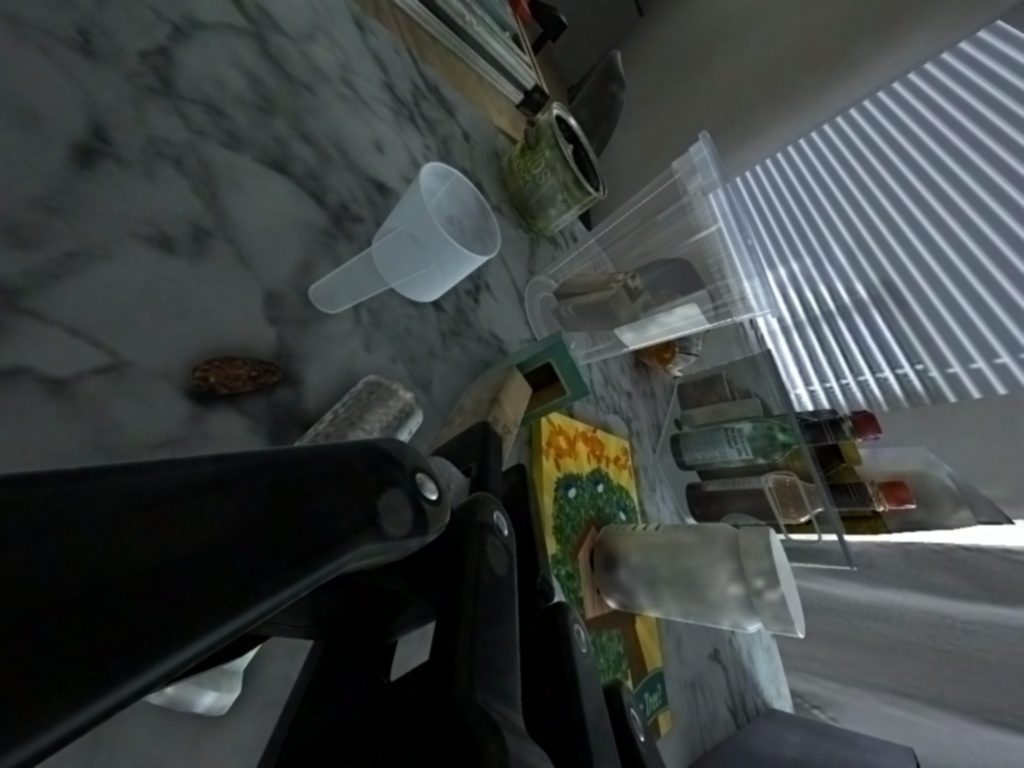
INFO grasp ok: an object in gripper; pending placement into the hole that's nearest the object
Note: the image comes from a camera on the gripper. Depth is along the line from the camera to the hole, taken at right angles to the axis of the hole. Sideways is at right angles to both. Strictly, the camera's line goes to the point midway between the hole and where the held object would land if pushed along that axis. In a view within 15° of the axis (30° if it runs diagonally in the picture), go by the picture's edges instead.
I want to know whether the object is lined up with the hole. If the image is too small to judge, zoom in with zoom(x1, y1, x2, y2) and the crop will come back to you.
zoom(410, 280, 610, 480)
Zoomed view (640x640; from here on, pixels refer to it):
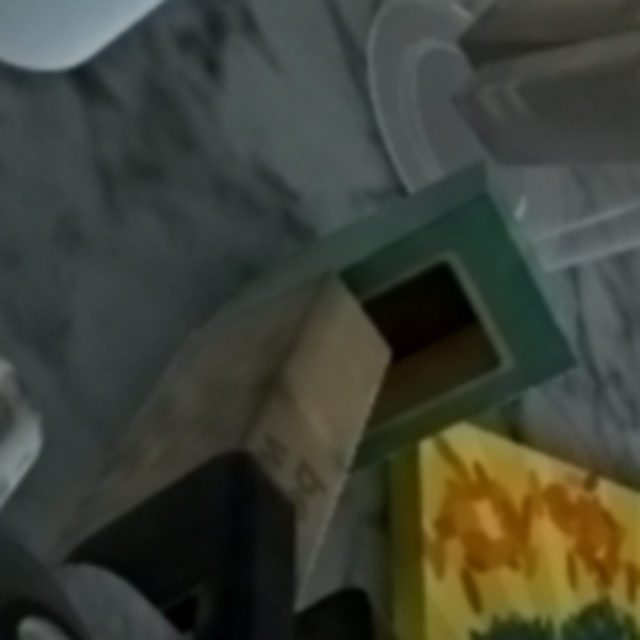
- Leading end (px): (289, 341)
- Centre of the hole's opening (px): (387, 356)
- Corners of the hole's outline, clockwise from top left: (274, 348), (446, 258), (504, 364), (333, 447)
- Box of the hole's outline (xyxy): [274, 258, 504, 447]
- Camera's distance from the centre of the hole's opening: 14.2 cm
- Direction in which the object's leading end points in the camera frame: [0.27, -0.57, 0.78]
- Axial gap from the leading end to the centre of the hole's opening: 8.6 mm
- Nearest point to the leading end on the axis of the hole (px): (382, 374)
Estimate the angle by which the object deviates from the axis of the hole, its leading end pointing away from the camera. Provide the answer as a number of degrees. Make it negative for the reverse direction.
-22
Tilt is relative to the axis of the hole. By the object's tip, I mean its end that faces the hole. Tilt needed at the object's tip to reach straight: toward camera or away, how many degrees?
Away, 22°
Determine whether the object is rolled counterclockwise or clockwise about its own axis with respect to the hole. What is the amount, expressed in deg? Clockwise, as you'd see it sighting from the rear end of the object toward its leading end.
Counterclockwise, 1 degree
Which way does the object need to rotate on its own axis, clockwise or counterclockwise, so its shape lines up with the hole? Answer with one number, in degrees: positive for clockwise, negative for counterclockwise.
1
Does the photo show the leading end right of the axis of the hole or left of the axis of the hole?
Left
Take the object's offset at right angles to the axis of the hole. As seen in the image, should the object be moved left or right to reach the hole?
Right
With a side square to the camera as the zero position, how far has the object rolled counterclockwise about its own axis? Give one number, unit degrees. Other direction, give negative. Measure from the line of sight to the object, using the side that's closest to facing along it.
-32
